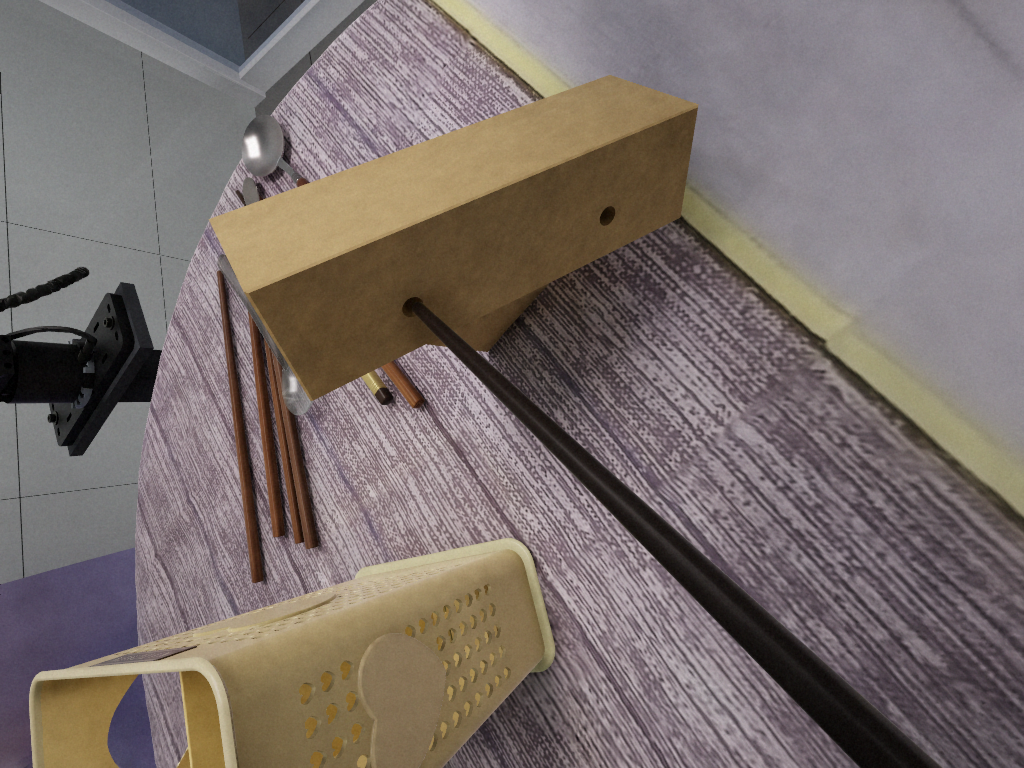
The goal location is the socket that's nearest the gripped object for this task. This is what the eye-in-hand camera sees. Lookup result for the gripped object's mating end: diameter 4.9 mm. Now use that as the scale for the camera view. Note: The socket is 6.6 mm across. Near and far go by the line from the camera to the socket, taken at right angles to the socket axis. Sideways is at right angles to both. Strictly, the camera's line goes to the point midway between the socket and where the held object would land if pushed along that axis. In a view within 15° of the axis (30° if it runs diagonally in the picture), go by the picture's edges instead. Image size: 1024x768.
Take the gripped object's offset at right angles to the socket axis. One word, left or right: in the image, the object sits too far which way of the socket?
right
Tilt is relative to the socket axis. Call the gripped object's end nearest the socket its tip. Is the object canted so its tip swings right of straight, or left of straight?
Left
